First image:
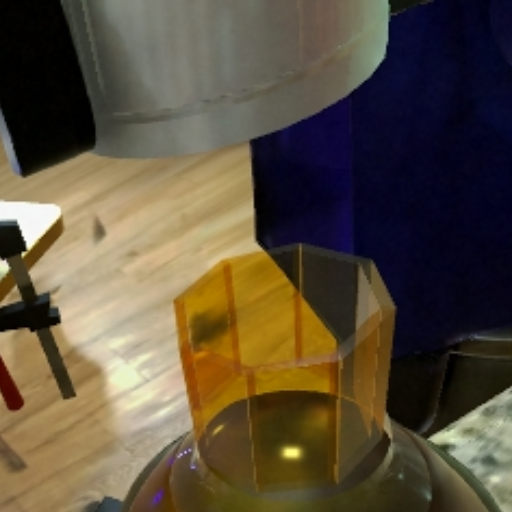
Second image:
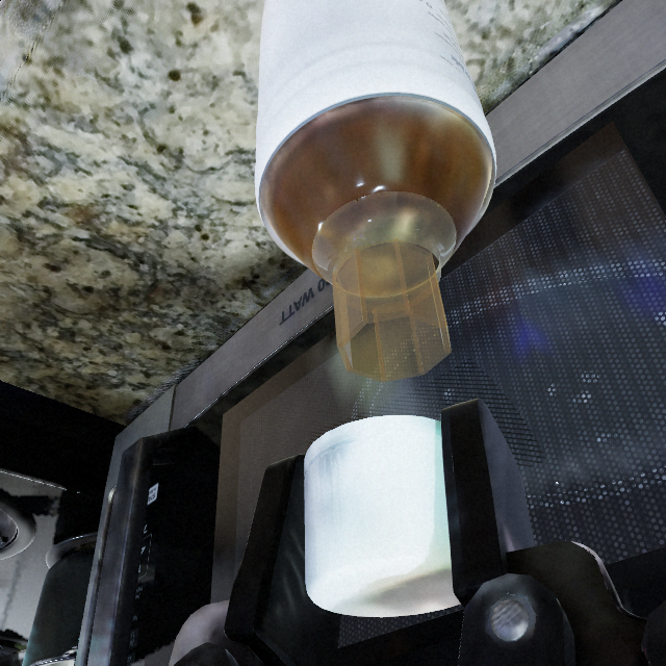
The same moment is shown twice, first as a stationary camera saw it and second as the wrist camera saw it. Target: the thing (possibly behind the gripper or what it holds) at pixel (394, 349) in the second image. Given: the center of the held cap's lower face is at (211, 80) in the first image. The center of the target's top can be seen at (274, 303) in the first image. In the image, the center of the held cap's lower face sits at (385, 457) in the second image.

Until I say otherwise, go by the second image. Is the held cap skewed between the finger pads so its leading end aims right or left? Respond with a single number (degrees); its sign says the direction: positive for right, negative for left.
0
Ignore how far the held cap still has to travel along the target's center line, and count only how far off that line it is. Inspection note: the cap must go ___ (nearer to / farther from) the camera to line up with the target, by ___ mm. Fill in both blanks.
Farther from, 2.9 mm
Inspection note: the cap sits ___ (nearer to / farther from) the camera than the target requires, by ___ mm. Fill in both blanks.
Nearer to, 2.9 mm
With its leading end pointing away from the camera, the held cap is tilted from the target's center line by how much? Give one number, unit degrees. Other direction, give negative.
+1
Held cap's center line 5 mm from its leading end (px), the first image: (205, 26)
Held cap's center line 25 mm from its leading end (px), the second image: (402, 596)
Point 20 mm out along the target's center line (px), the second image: (406, 430)
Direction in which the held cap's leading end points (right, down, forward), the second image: [-0.06, -0.78, 0.63]
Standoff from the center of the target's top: 26.6 mm
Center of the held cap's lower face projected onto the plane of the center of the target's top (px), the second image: (372, 343)
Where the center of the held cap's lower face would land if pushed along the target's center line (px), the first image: (233, 294)
